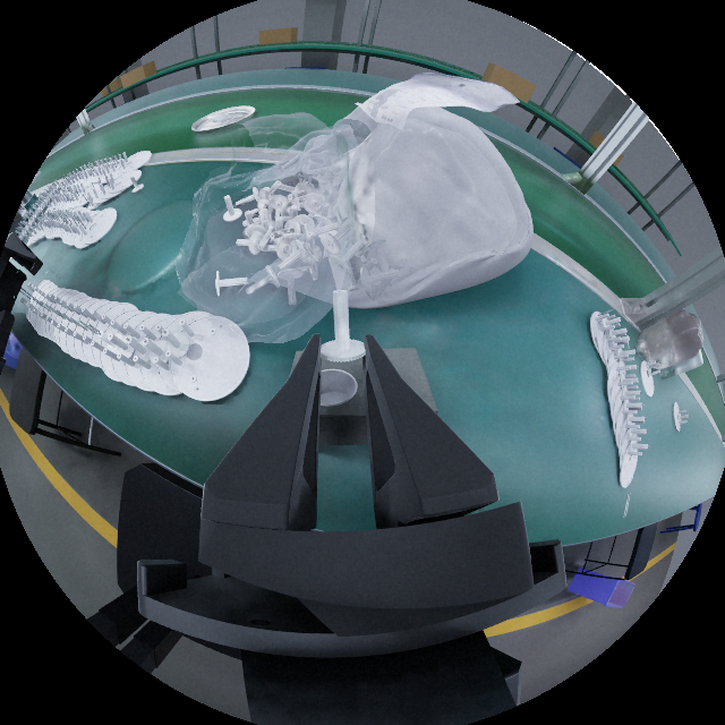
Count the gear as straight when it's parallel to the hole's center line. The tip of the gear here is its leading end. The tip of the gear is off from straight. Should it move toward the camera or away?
away

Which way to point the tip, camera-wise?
Away from the camera.

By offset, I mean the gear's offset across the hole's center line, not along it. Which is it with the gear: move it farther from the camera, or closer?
Move it farther from the camera, 6.0 mm.

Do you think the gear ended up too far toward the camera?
Yes

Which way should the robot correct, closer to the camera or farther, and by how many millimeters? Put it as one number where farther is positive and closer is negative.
+6.0 mm

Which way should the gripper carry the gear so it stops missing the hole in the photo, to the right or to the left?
It should carry it to the left.

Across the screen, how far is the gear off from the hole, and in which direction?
7.0 mm to the right

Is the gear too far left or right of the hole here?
right
